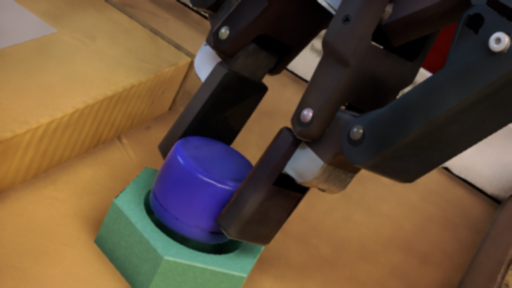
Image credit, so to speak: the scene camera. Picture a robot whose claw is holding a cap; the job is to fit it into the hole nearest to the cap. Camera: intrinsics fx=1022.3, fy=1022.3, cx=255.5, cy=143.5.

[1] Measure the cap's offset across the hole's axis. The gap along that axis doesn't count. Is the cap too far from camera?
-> No

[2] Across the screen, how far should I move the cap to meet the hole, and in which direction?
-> 1.3 mm to the right
